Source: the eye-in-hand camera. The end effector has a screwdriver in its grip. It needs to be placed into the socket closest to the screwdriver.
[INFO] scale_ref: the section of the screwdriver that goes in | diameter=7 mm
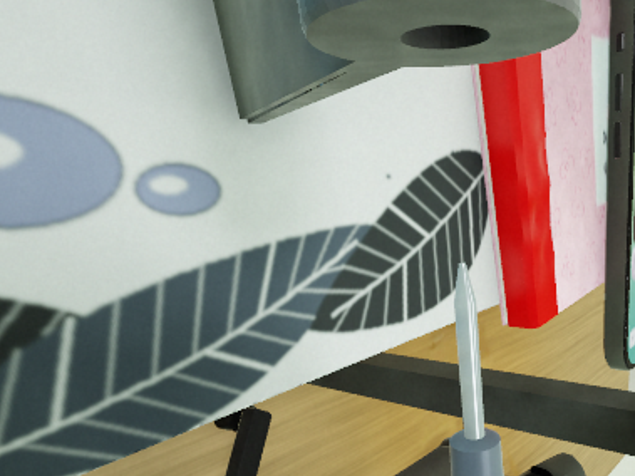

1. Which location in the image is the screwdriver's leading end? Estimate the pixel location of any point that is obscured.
[462, 263]

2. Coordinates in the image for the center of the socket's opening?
[445, 37]

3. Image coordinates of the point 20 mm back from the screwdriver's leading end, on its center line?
[474, 435]

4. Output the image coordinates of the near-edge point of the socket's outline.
[444, 24]

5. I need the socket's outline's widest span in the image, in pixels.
90 px

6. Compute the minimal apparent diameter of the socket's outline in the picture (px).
24 px

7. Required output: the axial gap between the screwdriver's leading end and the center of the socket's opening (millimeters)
19.1 mm

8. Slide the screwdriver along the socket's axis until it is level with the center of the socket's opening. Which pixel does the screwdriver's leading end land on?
[442, 43]

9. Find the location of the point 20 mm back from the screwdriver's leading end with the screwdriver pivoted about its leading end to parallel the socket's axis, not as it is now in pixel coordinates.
[477, 437]

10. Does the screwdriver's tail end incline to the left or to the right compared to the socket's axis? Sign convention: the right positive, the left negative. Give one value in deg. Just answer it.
-0.9

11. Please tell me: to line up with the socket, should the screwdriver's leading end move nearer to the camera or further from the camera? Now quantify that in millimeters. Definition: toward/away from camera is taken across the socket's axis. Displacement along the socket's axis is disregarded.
Nearer, 1.7 mm

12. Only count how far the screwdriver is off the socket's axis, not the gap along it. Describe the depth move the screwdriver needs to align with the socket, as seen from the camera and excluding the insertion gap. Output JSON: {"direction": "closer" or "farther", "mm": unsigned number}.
{"direction": "closer", "mm": 1.7}

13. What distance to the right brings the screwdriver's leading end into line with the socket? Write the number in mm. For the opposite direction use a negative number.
0.2

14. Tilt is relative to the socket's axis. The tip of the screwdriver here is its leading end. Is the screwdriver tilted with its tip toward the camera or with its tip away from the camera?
It's tilted 1.9° with its tip toward the camera.

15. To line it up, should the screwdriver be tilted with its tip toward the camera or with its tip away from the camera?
Tilt it 1.9° with its tip away from the camera.

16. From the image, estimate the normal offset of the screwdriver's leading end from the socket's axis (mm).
1.7 mm
